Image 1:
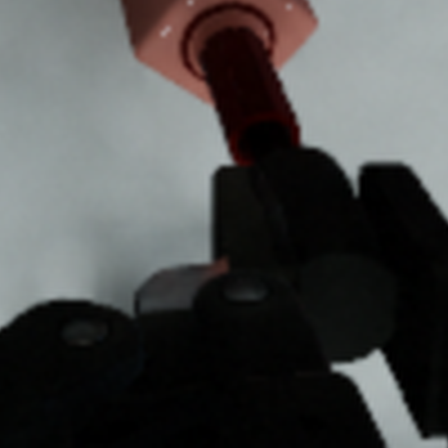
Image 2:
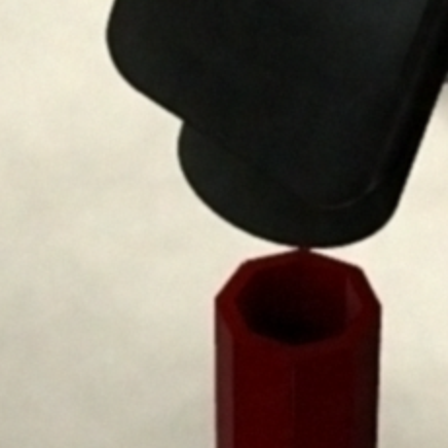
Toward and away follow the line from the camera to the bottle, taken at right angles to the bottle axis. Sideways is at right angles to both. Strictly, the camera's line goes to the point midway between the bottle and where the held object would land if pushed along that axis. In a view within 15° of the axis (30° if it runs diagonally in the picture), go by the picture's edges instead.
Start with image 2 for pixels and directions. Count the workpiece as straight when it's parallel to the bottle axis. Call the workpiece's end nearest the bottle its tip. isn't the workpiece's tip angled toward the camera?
no
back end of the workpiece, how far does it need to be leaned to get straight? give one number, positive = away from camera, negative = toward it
+3°
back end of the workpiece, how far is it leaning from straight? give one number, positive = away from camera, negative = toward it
-3°
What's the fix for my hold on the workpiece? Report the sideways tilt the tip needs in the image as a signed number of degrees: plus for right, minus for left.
14°
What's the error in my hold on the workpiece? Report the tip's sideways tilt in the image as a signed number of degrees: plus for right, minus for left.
-14°
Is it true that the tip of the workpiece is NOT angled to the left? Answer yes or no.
no
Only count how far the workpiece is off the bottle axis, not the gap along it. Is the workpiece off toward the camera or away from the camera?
toward the camera
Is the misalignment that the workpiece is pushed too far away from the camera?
No
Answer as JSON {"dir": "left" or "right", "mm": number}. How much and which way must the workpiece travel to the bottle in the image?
{"dir": "right", "mm": 0.8}
